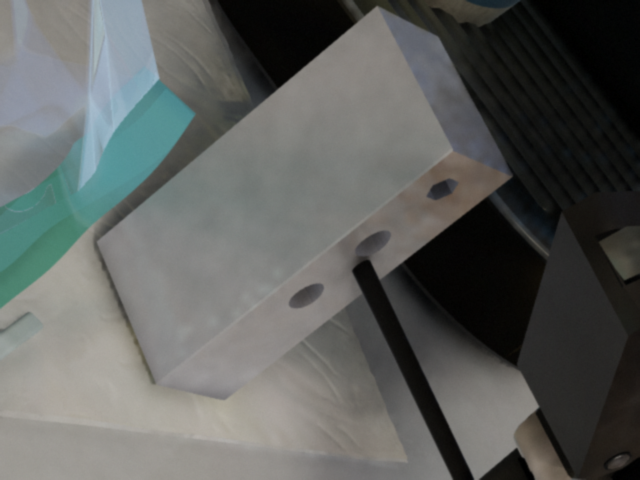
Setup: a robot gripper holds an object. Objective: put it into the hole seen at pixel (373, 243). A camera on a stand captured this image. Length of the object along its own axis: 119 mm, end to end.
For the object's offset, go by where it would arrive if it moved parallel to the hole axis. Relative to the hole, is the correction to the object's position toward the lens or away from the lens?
Toward the lens

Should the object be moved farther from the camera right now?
No

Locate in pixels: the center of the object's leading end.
(361, 266)

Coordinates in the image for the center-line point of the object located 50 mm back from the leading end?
(451, 452)

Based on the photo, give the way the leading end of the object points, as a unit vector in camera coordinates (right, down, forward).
[-0.37, -0.79, 0.49]

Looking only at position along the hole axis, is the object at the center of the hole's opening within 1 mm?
Yes

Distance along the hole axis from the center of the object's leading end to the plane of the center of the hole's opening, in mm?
0.3 mm

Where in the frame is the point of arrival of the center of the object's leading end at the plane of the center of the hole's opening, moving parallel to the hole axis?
(360, 265)

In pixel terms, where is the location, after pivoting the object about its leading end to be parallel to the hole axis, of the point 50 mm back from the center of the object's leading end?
(452, 453)
